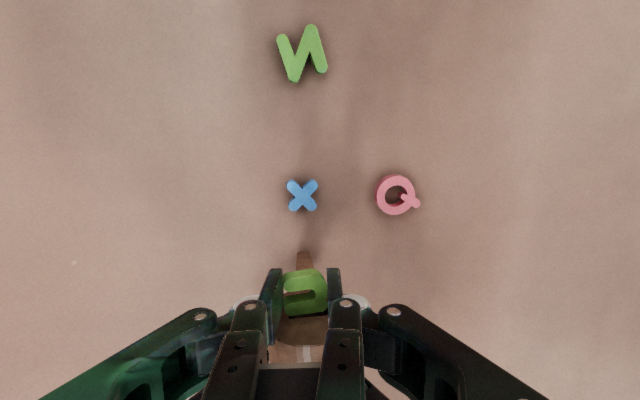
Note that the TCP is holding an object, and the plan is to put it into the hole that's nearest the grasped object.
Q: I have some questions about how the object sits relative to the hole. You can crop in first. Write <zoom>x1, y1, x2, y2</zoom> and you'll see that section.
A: <zoom>260, 240, 360, 340</zoom>
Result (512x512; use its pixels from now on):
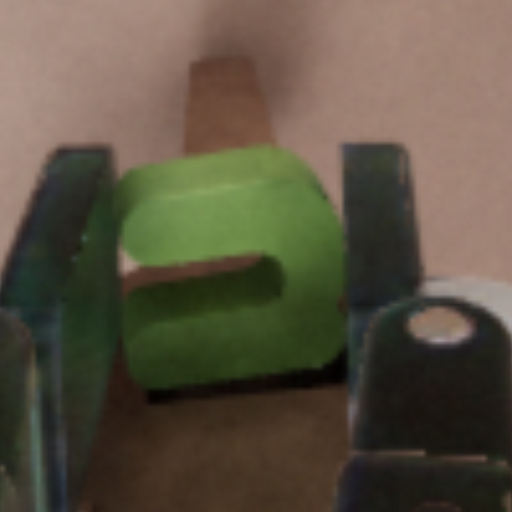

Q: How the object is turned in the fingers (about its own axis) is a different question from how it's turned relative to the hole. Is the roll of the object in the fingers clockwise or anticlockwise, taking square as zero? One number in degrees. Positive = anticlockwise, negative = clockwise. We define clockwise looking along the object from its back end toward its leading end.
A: 13

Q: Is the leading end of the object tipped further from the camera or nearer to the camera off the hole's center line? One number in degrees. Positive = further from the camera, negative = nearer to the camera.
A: -1

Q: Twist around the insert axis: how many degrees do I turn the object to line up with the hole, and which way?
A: 8°, clockwise

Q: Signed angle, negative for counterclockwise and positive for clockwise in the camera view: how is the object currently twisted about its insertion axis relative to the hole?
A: -8°

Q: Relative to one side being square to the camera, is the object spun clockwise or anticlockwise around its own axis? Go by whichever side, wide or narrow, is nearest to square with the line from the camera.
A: Anticlockwise
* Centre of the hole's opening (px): (254, 367)
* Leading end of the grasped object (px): (240, 359)
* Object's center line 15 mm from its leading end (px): (229, 237)
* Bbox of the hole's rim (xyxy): [141, 332, 372, 405]
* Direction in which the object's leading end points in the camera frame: [0.07, 0.97, 0.23]
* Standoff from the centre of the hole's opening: 2.4 mm
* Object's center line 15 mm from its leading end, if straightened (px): (233, 239)
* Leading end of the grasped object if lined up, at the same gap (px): (253, 349)
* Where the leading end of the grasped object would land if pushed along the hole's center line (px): (241, 378)
